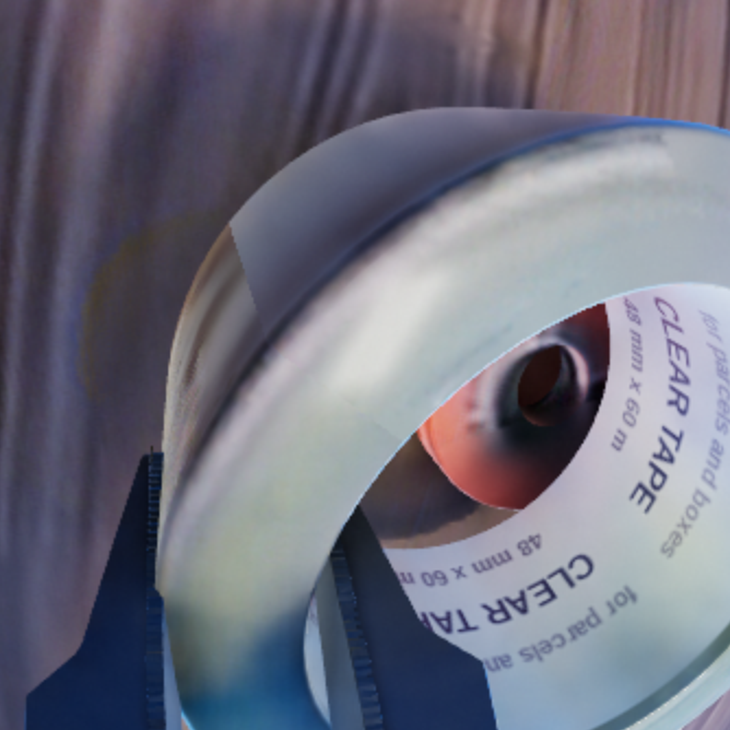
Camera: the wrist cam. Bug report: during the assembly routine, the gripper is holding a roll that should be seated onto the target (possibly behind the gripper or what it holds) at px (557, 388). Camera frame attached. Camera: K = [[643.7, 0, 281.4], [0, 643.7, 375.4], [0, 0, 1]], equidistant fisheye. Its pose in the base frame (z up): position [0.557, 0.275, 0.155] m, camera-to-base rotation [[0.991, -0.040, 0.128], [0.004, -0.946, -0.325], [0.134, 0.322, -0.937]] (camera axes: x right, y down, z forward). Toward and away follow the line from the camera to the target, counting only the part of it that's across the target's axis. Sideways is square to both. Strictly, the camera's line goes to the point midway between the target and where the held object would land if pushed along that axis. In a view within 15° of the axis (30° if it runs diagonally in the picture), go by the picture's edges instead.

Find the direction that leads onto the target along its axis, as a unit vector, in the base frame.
[0.00, 0.00, -1.00]
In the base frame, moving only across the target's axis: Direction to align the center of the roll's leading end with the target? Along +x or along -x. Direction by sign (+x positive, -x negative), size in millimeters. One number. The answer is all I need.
32.9
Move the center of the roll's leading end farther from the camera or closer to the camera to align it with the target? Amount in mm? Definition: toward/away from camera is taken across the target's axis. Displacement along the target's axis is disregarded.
farther, 29.2 mm
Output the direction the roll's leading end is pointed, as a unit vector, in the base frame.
[0.00, 0.07, -1.00]
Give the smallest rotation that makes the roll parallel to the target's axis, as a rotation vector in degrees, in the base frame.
[-4, 0, 0]
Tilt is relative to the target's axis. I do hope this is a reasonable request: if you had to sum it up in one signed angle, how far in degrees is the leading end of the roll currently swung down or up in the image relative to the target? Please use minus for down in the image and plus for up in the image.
+3.3°
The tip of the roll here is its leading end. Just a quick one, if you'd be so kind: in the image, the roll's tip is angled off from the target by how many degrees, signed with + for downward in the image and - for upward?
-3.3°
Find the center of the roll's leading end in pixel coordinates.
(449, 392)
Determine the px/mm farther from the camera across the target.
3.2
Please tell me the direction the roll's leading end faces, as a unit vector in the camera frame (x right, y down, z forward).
[-0.13, -0.39, 0.91]
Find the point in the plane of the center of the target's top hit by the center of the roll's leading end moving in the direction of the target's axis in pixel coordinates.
(434, 378)
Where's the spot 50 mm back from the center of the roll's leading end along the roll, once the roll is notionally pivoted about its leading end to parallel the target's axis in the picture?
(571, 512)
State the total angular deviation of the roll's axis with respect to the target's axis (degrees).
3.9°
